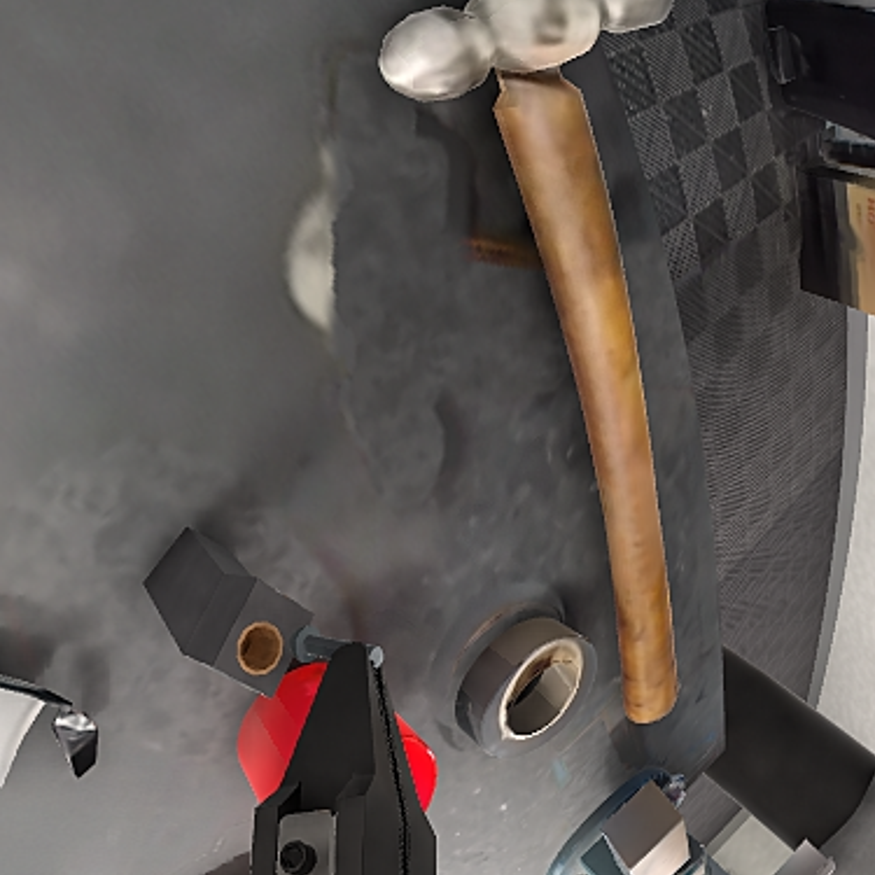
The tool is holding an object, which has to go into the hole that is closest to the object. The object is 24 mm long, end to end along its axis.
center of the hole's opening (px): [260, 648]
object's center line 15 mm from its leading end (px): [347, 652]
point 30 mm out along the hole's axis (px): [335, 671]
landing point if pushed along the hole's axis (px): [277, 636]
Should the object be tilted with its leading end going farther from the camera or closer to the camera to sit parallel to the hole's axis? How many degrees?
11 degrees farther
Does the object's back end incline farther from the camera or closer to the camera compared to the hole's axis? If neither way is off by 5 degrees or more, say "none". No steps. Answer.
farther
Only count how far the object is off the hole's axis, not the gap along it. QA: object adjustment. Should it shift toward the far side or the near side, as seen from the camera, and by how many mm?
Near side, 3.2 mm
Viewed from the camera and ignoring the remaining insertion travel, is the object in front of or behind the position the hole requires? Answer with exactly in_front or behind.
behind
